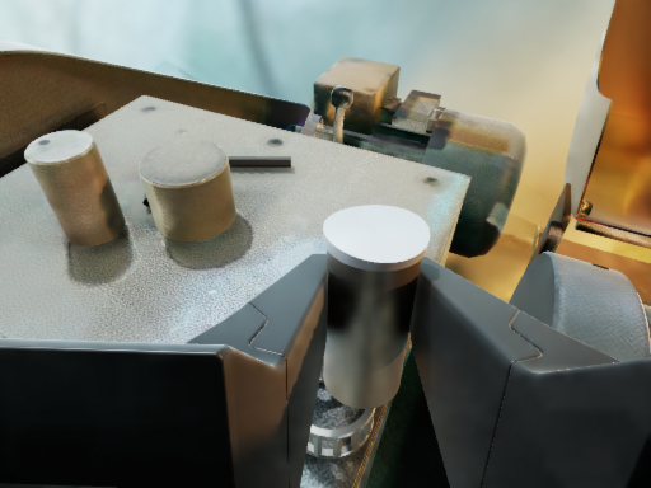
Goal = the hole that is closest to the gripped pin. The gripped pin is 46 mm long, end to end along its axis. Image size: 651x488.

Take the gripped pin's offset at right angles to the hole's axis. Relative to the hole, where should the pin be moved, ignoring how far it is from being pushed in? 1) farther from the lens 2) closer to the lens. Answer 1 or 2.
2
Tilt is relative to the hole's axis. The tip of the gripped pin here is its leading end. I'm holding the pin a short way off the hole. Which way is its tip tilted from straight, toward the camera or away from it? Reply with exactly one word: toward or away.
toward
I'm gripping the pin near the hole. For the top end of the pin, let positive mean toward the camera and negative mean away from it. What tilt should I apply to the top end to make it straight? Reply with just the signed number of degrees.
9
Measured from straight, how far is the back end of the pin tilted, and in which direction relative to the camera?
9°, away from the camera
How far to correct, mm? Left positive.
8 mm
